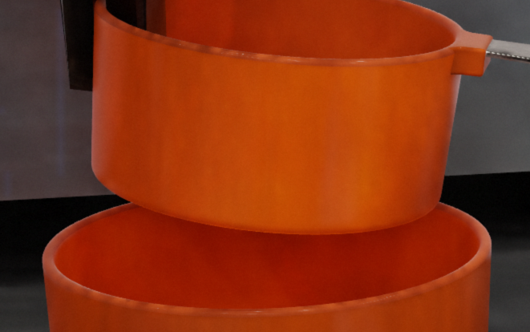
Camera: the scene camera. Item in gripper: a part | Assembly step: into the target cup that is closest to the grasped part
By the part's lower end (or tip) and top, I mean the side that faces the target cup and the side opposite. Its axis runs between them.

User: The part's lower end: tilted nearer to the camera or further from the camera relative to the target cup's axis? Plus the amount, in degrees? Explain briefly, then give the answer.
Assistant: Lower end at (265, 183)
30 mm back along its center line: (279, 37)
If it were straight, that would be at (260, 36)
The difference has a component of 0.5 px nearer to the camera
At about 1.02 px/mm, that's 0.5 / 1.02 = 0.5 mm
Its top leans asin(0.5 / 30) = 1° that way, so its lower end points further from the camera
Answer: Further, 1°
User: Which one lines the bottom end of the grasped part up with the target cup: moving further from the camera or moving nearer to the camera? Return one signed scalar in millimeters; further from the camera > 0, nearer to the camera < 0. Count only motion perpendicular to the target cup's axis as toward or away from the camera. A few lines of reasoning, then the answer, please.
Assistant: Lower end at (265, 183), target cup at (266, 242)
Gap along the axis ≈ 9.5 mm
Pushed straight in, it lands at (267, 228)
Its miss has a component of 14.0 px further from the camera
Scale that way ≈ 1.41 px/mm
Offset = 14.0 / 1.41 = 9.9 mm
Answer: -9.9
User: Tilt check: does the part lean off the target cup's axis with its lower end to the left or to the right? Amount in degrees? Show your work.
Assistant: Lower end at (265, 183)
30 mm back along its center line: (279, 37)
If it were straight, that would be at (260, 36)
The difference has a component of 18.8 px to the right
At about 5.06 px/mm, that's 18.8 / 5.06 = 3.7 mm
Its top leans asin(3.7 / 30) = 7° that way, so its lower end points to the left
Answer: Left, 7°
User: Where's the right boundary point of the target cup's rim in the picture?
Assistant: (480, 234)
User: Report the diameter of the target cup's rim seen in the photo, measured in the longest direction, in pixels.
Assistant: 425 px
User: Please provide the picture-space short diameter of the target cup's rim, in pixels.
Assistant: 121 px
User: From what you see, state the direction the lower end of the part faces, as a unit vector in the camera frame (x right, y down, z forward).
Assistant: [-0.09, 0.96, 0.25]
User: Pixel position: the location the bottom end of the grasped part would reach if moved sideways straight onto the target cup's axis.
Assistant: (265, 196)
